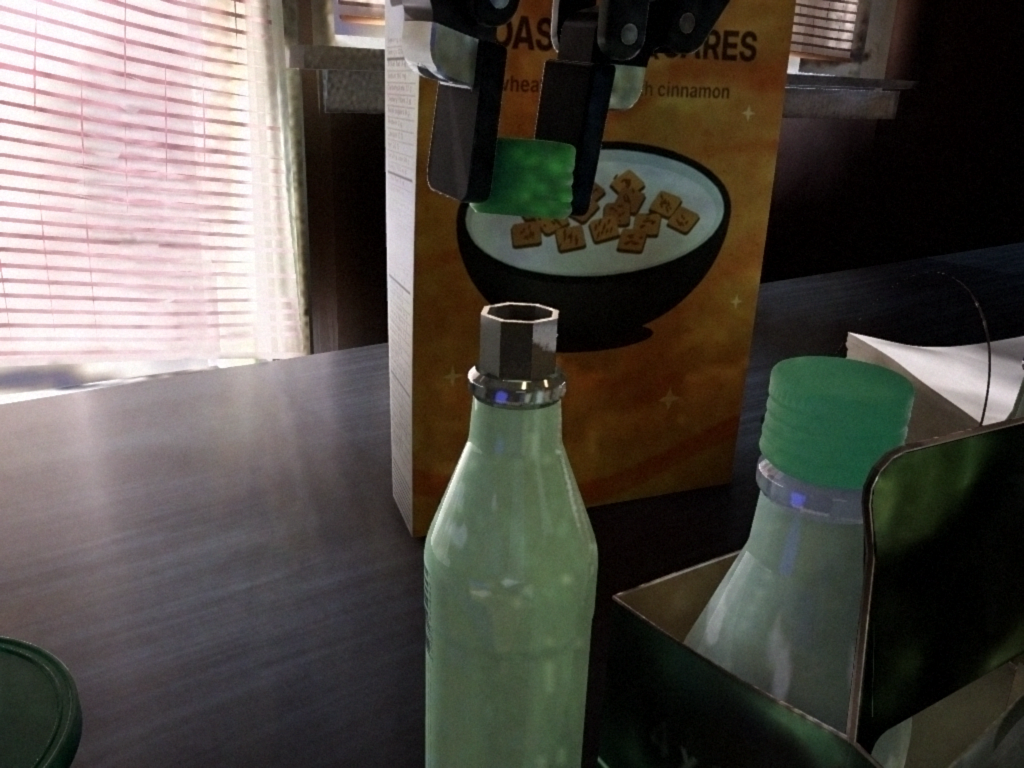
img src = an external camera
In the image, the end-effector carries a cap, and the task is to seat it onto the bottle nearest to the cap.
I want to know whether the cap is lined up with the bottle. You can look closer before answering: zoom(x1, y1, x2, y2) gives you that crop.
zoom(390, 90, 670, 370)
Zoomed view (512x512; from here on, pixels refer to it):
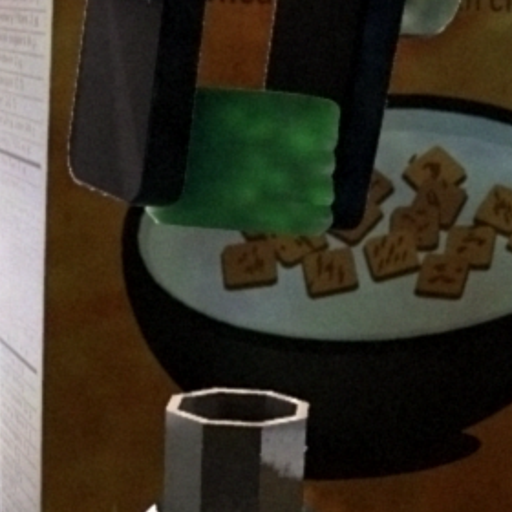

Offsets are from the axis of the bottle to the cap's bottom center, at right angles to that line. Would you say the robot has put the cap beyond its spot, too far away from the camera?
Yes

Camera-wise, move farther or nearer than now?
Nearer

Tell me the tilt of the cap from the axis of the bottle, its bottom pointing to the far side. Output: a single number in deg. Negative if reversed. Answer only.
-7

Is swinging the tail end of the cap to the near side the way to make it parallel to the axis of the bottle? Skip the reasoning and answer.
Yes
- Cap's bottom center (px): [237, 229]
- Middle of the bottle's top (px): [238, 406]
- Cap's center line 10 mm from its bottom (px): [243, 156]
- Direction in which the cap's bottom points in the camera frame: [-0.08, 0.97, 0.21]
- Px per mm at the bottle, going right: 7.2
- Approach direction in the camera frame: [-0.03, 0.94, 0.33]
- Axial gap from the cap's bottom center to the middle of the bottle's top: 0.0230 m
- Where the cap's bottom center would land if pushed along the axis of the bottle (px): [231, 391]
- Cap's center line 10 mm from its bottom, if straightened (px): [240, 156]
